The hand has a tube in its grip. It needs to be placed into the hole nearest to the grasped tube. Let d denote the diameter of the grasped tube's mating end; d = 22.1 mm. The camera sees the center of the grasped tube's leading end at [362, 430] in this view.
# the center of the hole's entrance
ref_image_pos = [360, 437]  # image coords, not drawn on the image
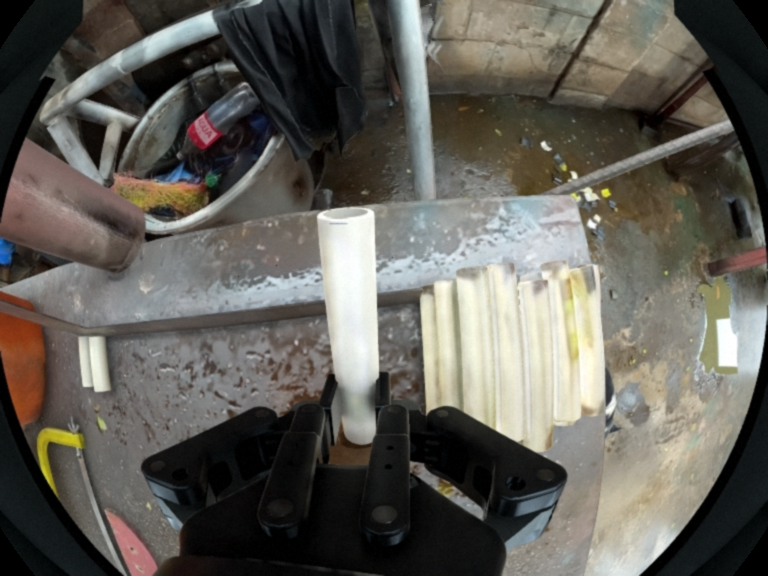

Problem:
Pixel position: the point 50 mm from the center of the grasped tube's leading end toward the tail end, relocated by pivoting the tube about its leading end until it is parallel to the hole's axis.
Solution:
[355, 351]

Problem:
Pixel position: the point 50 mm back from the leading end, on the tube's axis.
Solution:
[356, 368]

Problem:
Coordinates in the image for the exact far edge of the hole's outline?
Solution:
[359, 426]

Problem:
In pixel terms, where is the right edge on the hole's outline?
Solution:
[381, 435]

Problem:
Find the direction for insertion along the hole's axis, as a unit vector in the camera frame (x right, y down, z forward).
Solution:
[0.06, 1.00, 0.07]

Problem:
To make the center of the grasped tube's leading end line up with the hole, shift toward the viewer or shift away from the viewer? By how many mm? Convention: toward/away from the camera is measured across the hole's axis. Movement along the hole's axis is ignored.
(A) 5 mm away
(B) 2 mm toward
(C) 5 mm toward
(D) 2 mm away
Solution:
A

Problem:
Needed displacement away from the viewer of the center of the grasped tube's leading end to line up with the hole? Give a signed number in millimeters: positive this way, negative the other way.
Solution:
5

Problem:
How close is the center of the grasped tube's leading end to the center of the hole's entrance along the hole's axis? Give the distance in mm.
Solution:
8 mm

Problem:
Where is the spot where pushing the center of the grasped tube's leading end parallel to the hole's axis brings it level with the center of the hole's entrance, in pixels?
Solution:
[363, 441]

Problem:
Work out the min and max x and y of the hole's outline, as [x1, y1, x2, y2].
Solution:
[338, 426, 381, 448]

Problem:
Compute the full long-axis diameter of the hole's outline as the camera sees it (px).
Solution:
43 px

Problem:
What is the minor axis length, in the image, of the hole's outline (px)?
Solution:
22 px

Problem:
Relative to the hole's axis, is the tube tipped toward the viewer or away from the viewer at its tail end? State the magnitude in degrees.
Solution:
toward, 22°

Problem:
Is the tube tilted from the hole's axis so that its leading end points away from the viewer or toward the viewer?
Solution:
away

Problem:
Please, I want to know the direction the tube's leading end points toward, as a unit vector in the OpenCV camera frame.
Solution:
[0.02, 0.90, 0.43]

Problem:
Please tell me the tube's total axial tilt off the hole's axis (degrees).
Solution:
22°
